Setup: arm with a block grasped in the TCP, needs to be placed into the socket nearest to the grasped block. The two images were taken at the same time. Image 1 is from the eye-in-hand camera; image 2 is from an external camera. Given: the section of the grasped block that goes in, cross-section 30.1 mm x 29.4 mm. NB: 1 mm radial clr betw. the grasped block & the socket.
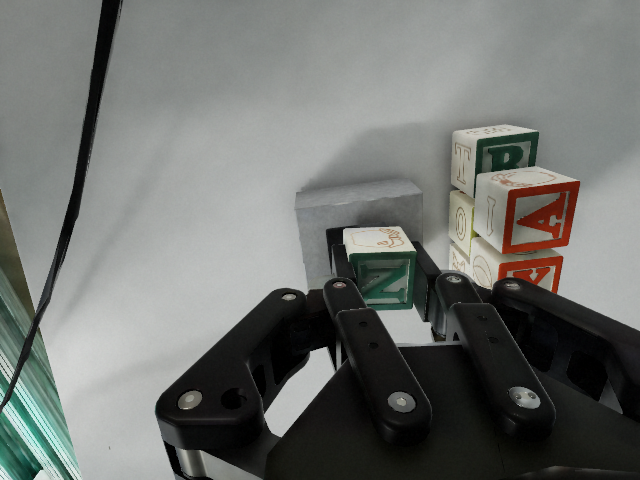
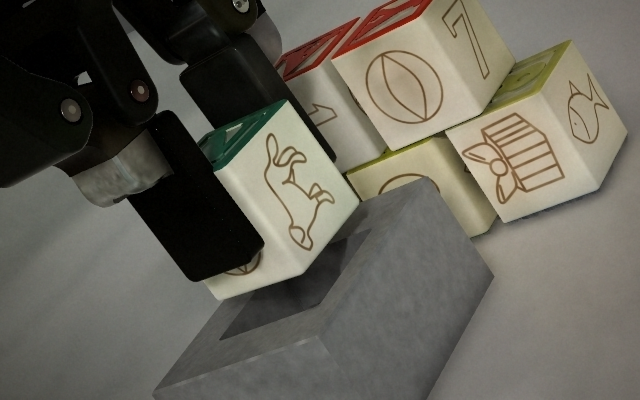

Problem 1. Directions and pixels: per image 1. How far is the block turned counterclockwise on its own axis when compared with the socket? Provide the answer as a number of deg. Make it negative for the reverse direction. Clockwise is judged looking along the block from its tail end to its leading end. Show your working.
Across its leading end, its midline runs from (343, 254) to (399, 252)
Matched to the socket, that would run from (343, 256) to (399, 249)
So it's rolled about 5° clockwise
Final answer: -5
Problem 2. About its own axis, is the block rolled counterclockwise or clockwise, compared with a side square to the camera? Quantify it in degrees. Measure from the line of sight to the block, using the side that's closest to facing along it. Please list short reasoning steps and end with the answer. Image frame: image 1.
Across its leading end, its midline runs from (343, 254) to (399, 252)
Square to the camera, that would run from (344, 262) to (398, 243)
So it's rolled about 20° clockwise
Final answer: clockwise, 20°
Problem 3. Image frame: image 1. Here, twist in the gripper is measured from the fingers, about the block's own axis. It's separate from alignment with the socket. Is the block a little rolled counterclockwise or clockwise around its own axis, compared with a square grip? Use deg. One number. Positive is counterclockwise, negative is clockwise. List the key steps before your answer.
Across its leading end, its midline runs from (343, 254) to (399, 252)
Square in the fingers, that would run from (343, 254) to (399, 252)
So it's rolled about 0°
Final answer: 0
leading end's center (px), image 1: (371, 253)
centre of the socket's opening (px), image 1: (358, 252)
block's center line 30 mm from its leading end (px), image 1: (382, 283)
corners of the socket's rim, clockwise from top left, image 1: (325, 228), (385, 221), (388, 275), (332, 282)
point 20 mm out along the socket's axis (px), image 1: (363, 270)
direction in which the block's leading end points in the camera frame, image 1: [-0.03, -0.40, 0.92]
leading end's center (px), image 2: (290, 252)
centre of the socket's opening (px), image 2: (295, 284)
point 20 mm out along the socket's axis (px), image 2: (247, 215)
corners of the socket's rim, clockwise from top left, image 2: (275, 265), (373, 226), (319, 305), (217, 342)
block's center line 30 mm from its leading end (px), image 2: (217, 150)
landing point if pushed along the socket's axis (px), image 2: (302, 270)
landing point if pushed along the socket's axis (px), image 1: (369, 248)
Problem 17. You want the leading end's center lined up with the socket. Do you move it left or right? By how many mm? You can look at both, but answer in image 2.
left, 3.2 mm
